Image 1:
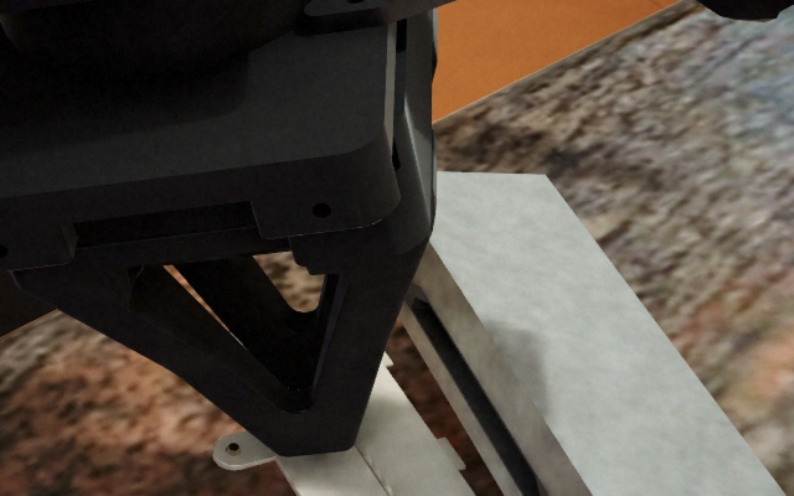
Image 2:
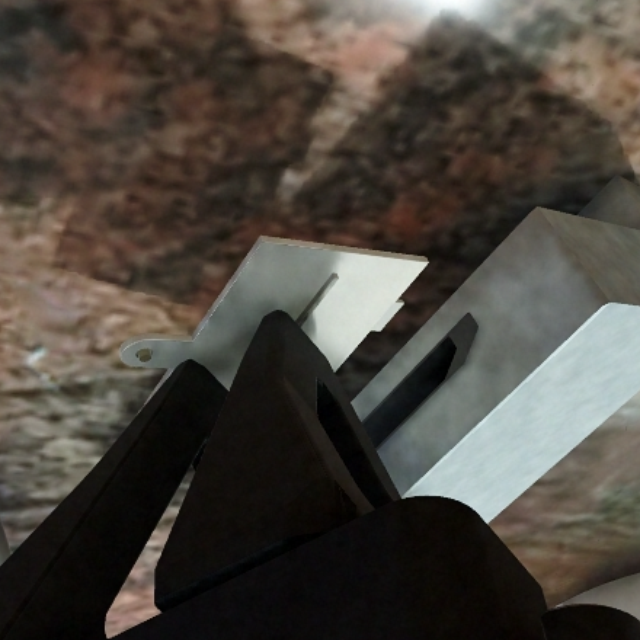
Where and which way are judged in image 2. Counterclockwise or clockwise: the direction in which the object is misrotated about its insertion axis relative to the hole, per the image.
clockwise
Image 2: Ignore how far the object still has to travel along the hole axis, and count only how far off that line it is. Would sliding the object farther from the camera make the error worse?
No
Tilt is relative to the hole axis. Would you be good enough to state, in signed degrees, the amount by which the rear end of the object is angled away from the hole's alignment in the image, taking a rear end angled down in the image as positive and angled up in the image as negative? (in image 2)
-1.7°
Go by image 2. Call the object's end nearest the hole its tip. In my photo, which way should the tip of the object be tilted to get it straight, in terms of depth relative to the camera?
Away from the camera
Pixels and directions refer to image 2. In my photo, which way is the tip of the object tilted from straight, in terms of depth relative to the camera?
Toward the camera
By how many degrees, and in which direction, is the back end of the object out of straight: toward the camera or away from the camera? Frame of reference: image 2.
11.7°, away from the camera
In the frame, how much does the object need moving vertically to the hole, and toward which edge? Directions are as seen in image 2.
16 mm, toward the bottom edge
